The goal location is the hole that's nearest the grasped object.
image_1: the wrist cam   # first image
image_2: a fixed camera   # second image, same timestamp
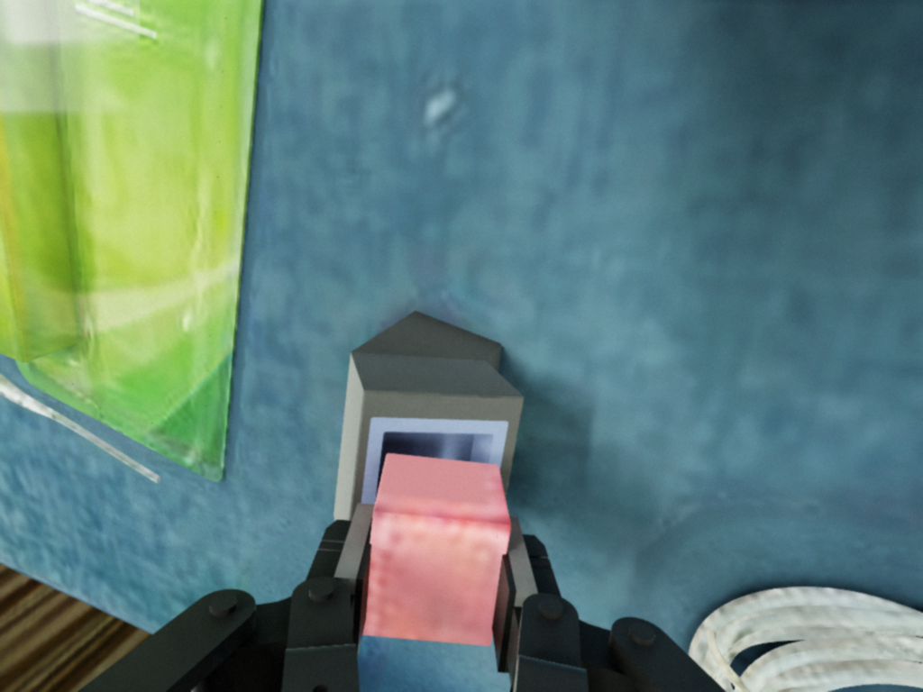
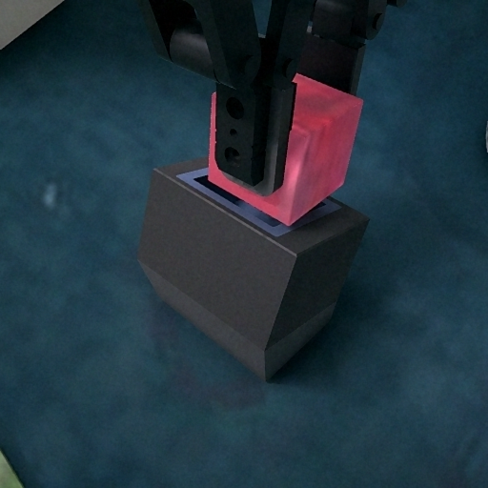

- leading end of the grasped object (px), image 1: (435, 511)
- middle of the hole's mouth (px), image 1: (432, 486)
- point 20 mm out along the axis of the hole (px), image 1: (448, 521)
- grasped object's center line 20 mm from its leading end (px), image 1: (435, 549)
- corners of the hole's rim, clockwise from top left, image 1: (383, 431), (493, 434), (476, 536), (370, 540)
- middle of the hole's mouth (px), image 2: (261, 192)
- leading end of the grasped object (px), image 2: (276, 182)
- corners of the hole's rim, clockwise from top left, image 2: (192, 179), (251, 163), (326, 204), (273, 227)
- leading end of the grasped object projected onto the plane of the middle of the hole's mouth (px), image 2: (271, 197)
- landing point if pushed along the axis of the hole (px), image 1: (431, 500)
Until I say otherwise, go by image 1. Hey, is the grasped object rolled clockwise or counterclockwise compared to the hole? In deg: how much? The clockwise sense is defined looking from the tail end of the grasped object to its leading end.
1 degree counterclockwise
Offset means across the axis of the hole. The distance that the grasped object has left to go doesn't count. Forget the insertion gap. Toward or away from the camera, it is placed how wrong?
Too far away from the camera
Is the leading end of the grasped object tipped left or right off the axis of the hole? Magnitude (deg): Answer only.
13 degrees right
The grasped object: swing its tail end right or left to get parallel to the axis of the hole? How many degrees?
13 degrees right
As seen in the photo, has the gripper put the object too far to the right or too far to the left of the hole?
It has put it too far to the left.
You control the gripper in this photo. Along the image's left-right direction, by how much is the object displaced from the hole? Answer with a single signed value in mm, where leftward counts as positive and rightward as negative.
+2 mm
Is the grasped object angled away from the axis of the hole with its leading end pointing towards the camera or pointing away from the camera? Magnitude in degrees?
7 degrees away
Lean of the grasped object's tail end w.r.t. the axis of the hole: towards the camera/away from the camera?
towards
